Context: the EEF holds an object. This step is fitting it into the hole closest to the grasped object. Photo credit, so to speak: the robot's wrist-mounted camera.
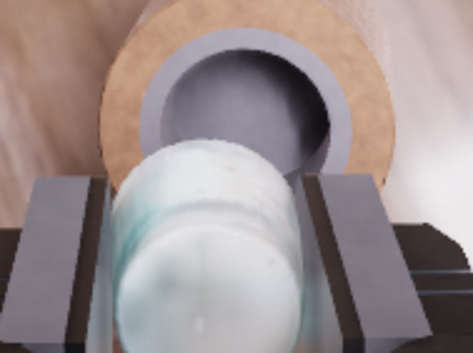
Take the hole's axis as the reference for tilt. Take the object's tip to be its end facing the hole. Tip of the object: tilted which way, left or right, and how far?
6.6° to the left
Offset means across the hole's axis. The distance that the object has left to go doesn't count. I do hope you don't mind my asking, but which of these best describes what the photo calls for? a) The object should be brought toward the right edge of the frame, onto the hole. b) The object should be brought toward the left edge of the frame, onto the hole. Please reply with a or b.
a
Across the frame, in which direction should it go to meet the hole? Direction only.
right
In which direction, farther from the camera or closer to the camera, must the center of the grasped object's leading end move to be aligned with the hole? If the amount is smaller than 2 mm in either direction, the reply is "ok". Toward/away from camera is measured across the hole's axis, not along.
ok
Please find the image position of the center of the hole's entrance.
(244, 131)
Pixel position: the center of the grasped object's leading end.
(204, 231)
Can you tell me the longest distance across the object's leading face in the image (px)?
193 px
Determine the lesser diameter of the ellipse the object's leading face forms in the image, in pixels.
181 px
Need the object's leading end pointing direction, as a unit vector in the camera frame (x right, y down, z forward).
[-0.03, -0.24, 0.97]
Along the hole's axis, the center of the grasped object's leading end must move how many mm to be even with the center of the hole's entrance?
32.9 mm
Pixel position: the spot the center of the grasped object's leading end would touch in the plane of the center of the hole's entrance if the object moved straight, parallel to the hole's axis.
(232, 133)
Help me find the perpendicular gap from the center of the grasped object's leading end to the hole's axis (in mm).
1.5 mm
